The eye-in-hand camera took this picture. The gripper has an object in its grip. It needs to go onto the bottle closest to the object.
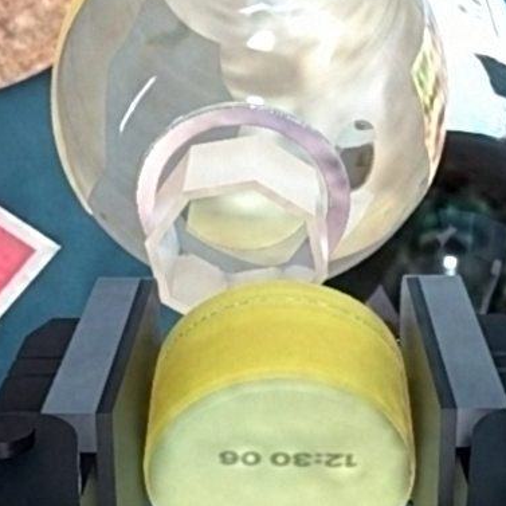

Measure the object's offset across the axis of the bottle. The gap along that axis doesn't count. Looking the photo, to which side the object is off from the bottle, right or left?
Right
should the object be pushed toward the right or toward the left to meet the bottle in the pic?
toward the left
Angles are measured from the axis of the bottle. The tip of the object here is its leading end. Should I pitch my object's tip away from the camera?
Yes.
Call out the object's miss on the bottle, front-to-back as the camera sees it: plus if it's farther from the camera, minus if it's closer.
+2.4 mm
